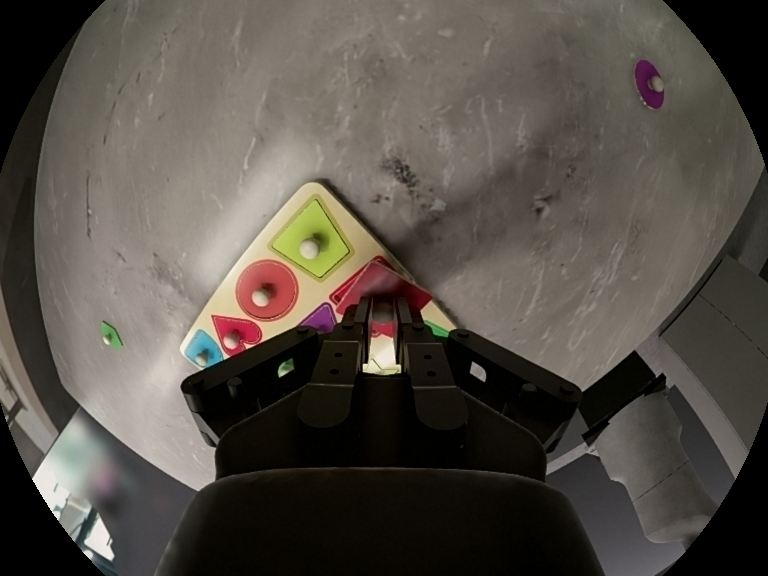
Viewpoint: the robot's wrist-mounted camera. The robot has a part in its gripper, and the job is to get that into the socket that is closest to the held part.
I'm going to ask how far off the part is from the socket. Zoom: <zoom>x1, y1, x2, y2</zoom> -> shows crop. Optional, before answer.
<zoom>320, 180, 520, 380</zoom>
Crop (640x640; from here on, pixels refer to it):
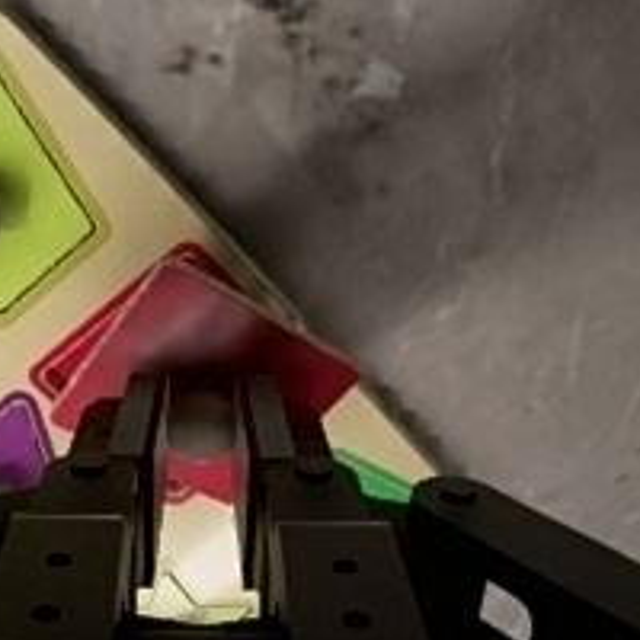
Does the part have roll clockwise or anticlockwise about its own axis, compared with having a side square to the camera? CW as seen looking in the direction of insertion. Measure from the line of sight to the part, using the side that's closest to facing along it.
Clockwise
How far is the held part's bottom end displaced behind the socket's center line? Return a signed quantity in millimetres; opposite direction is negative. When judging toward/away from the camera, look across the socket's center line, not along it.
-13.9
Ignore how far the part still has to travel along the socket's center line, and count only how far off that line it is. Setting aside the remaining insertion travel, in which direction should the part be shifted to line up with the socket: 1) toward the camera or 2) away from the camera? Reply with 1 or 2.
2
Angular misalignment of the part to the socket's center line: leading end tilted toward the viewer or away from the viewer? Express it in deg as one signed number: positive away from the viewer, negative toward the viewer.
-9
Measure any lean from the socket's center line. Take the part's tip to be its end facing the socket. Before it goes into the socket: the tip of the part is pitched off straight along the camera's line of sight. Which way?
Toward the lens
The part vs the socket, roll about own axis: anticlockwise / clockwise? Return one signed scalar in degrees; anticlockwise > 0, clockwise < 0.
15
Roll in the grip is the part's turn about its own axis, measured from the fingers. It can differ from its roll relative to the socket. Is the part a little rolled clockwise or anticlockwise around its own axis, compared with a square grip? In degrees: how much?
32° clockwise
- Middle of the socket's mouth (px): (180,385)
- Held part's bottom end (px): (202,387)
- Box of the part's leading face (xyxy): [47, 250, 364, 496]
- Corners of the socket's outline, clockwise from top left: (38,376), (188,252), (323,392), (174,497)
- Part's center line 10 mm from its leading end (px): (201,424)
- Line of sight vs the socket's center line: 31°
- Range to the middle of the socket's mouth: 18.9 cm
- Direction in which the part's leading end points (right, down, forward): [0.01, -0.61, 0.79]
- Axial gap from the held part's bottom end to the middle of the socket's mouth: 23.4 mm
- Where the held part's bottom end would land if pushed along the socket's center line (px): (203,328)
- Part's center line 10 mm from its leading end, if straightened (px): (201,417)
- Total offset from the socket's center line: 14.5 mm
